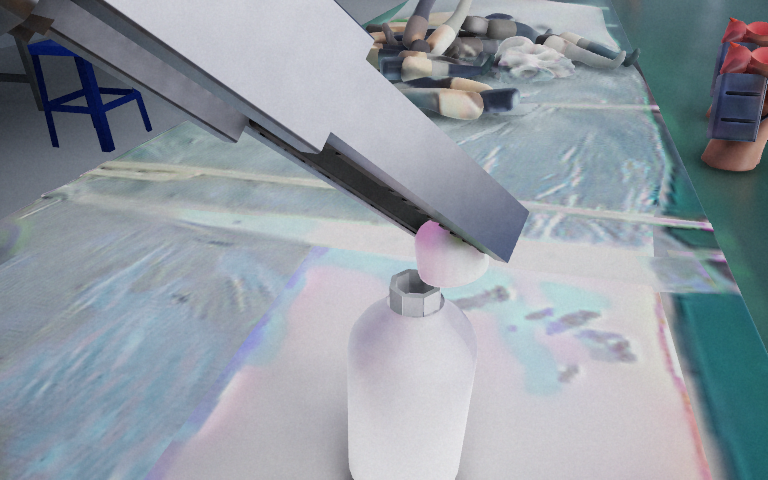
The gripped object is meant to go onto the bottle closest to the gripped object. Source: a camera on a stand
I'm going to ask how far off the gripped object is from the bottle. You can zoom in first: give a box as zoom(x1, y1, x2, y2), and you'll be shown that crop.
zoom(370, 180, 580, 390)
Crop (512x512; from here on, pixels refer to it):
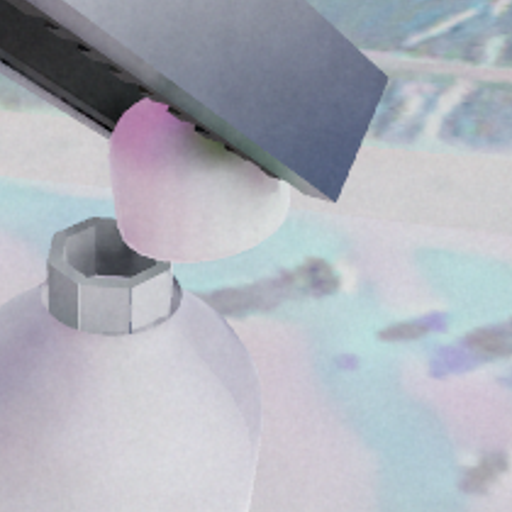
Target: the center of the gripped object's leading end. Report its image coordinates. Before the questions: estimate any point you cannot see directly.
(203, 219)
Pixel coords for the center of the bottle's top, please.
(110, 251)
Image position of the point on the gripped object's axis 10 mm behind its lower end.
(191, 132)
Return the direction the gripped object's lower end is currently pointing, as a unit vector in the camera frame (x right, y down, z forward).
[0.17, 0.83, 0.53]
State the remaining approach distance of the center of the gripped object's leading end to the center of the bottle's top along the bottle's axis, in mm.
3.1 mm
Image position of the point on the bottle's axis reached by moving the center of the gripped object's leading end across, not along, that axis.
(110, 224)
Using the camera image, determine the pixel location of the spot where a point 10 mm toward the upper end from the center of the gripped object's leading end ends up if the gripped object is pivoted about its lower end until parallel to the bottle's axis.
(207, 128)
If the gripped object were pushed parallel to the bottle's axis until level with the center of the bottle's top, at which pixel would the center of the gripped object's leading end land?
(201, 245)
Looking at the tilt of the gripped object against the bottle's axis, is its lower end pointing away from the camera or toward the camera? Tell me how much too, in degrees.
away, 3°
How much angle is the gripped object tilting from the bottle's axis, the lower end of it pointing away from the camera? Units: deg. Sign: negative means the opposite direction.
3
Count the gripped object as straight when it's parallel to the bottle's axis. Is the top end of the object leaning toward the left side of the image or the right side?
Left side
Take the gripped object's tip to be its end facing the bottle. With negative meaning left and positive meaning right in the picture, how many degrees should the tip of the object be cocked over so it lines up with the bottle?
-8°
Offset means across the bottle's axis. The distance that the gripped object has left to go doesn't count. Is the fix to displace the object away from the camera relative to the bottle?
No
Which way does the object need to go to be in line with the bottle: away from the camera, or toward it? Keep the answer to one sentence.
It needs to go toward the camera.
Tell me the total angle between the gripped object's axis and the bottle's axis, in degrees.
9°
